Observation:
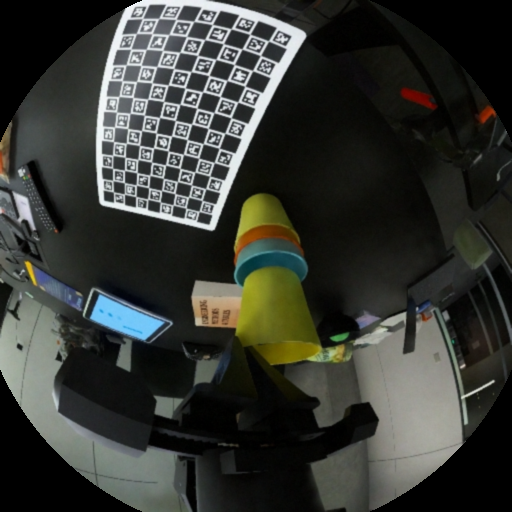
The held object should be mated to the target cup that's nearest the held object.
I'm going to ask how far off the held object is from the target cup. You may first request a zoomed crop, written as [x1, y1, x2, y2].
[150, 220, 310, 380]
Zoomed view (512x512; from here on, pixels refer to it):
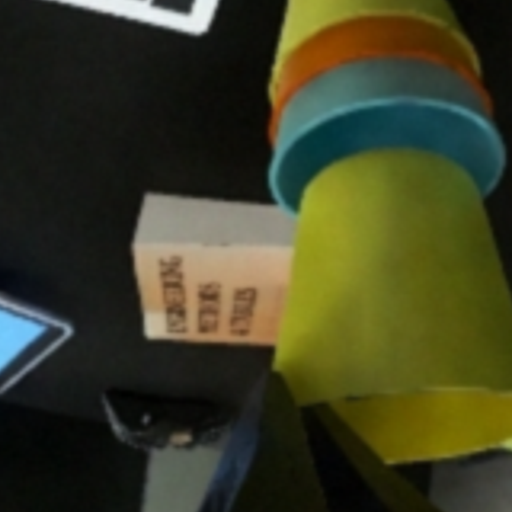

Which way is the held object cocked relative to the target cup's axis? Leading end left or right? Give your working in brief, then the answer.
Leading end at [389, 198]
50 mm back along its center line: [399, 336]
If it were straight, that would be at [407, 338]
The difference has a component of 7.2 px left
At about 3.41 px/mm, that's 7.2 / 3.41 = 2.1 mm
Its back end leans asin(2.1 / 50) = 2° that way, so its leading end points right
Answer: Right

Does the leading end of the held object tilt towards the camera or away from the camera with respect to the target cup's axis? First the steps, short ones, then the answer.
If it were straight, the held object would be seen about 58° from end-on
It's seen about 54° from end-on
Its back end leans 58 - 54 = 4° towards the camera, so its leading end points away from the camera
Answer: Away

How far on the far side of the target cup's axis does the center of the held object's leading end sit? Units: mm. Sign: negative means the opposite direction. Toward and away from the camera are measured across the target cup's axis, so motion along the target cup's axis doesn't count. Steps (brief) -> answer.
Leading end at [389, 198], target cup at [388, 179]
Gap along the axis ≈ 3.2 mm
Pushed straight in, it lands at [388, 191]
Its miss has a component of 11.7 px away from the camera
Scale that way ≈ 1.65 px/mm
Offset = 11.7 / 1.65 = 7.1 mm
Answer: 7.1

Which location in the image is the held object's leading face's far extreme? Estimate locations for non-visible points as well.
[395, 242]

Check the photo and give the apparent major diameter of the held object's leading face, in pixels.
165 px

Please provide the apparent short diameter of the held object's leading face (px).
98 px

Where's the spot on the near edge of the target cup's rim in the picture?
[378, 106]

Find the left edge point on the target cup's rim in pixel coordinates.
[278, 193]

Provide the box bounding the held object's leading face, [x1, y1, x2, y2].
[307, 144, 471, 242]

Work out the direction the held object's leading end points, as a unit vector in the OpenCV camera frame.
[-0.01, -0.72, 0.69]
